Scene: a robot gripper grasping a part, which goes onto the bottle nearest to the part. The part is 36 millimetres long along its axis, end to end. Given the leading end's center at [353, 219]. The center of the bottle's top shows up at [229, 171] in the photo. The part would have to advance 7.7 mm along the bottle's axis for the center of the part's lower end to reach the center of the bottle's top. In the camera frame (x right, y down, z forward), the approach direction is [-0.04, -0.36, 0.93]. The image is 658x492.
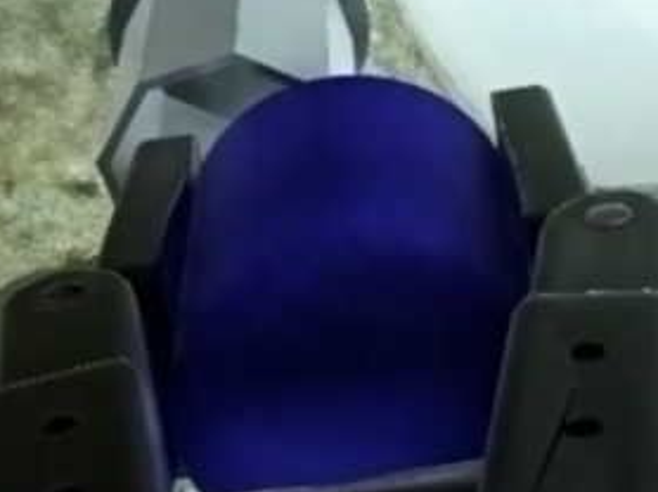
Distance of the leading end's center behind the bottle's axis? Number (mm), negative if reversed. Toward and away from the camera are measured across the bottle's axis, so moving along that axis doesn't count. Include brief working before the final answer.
Leading end at [353, 219], bottle at [229, 171]
Gap along the axis ≈ 7.7 mm
Pushed straight on, it lands at [350, 179]
Its miss has a component of 10.5 px away from the viewer
Scale that way ≈ 7.4 px/mm
Offset = 10.5 / 7.4 = 1.4 mm
So: 1.4
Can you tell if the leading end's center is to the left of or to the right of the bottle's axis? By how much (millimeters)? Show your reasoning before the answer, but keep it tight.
Leading end at [353, 219], bottle at [229, 171]
Gap along the axis ≈ 7.7 mm
Pushed straight on, it lands at [350, 179]
Its miss has a component of 120.3 px to the right
Scale that way ≈ 8.66 px/mm
Offset = 120.3 / 8.66 = 13.9 mm
So: 13.9 mm right
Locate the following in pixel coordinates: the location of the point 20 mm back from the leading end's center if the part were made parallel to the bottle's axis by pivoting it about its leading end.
[361, 337]
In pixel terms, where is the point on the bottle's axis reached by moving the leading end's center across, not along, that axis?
[227, 210]
